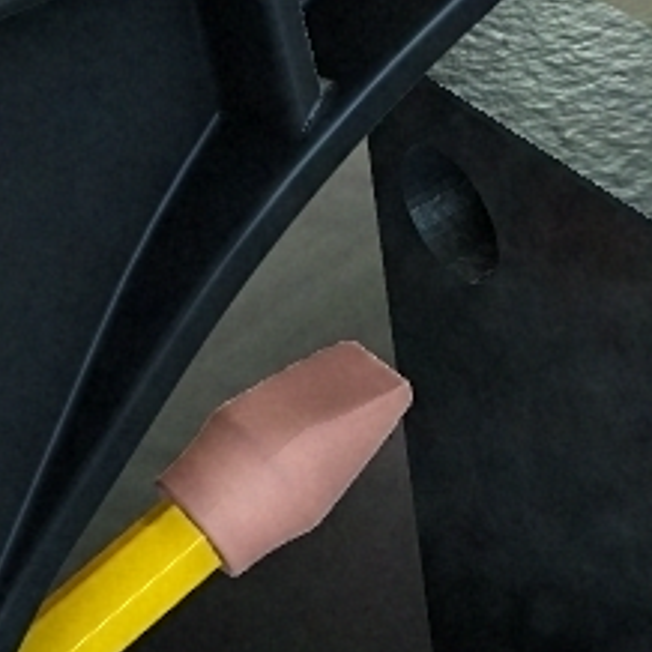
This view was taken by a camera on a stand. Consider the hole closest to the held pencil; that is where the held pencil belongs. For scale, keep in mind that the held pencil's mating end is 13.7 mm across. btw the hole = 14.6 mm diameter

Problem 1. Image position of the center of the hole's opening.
[448, 215]
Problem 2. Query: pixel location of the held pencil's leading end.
[384, 365]
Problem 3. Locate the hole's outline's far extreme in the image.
[419, 233]
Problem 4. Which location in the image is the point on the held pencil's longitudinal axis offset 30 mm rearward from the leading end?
[134, 581]
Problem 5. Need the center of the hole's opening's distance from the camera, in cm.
16.2 cm
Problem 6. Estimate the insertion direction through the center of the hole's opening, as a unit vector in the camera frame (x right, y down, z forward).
[0.83, -0.47, 0.30]
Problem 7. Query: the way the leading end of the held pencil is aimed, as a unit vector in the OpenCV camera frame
[0.75, -0.64, 0.19]
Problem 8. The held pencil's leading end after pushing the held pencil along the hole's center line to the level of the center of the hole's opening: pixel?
[499, 297]
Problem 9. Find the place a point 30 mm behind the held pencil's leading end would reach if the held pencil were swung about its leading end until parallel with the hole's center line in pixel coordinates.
[105, 529]
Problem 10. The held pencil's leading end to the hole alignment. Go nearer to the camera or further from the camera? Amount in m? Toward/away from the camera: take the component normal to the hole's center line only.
further, 0.001 m
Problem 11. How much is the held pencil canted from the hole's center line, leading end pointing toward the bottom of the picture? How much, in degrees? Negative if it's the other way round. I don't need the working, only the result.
-10
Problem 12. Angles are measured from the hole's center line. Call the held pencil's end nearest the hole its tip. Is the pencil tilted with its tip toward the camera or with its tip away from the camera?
It's tilted 7° with its tip toward the camera.
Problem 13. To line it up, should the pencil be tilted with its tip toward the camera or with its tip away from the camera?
Tilt it 7° with its tip away from the camera.
